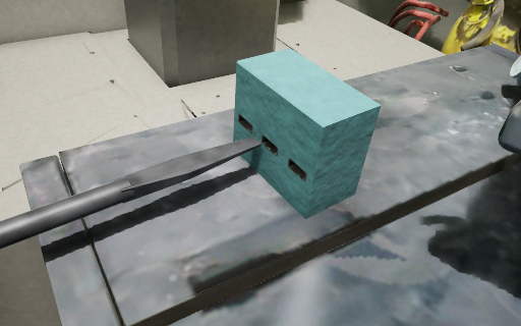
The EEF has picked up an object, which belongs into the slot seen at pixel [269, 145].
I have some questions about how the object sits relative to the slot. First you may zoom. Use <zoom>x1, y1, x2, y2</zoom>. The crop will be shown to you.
<zoom>170, 90, 280, 200</zoom>
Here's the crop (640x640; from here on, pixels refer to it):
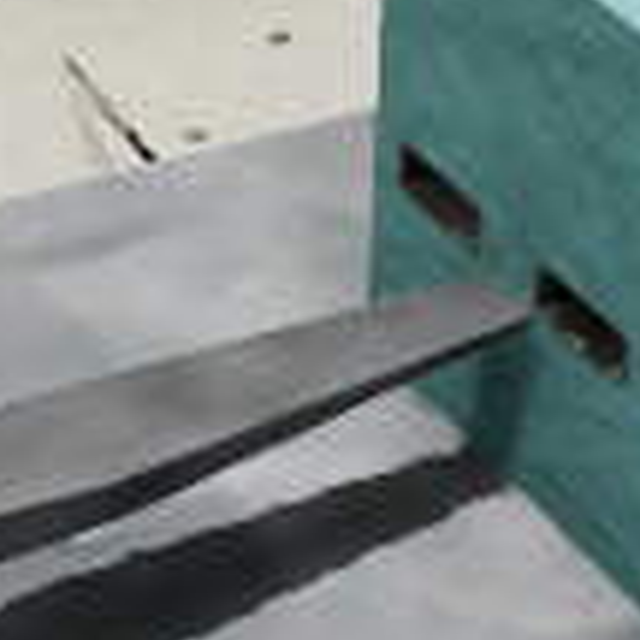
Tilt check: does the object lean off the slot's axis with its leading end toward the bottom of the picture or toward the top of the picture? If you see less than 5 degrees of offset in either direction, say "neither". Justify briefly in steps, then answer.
Leading end at (511,297)
20 mm back along its center line: (232,399)
If it were straight, that would be at (230,398)
The difference has a component of 0.9 px toward the bottom of the picture
At about 17.22 px/mm, that's 0.9 / 17.22 = 0.1 mm
Its tail end leans asin(0.1 / 20) = 0° that way
Answer: neither
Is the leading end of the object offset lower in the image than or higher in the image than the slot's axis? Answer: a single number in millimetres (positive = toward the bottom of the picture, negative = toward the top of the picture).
-3.0
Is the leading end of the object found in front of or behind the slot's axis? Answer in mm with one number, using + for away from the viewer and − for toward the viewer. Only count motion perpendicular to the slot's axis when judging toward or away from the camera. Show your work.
Leading end at (511,297), slot at (580,324)
Gap along the axis ≈ 0.7 mm
Pushed straight in, it lands at (519,294)
Its miss has a component of 46.9 px away from the viewer
Scale that way ≈ 8.33 px/mm
Offset = 46.9 / 8.33 = 5.6 mm
Answer: 5.6
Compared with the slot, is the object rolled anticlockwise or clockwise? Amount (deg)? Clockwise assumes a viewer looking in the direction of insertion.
1 degree clockwise
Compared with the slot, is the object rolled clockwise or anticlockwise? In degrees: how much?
1 degree clockwise
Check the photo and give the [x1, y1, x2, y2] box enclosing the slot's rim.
[538, 266, 625, 384]
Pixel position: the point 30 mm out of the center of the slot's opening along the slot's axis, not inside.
(139,489)
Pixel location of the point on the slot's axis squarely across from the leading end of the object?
(572,327)
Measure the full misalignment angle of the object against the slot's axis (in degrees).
1
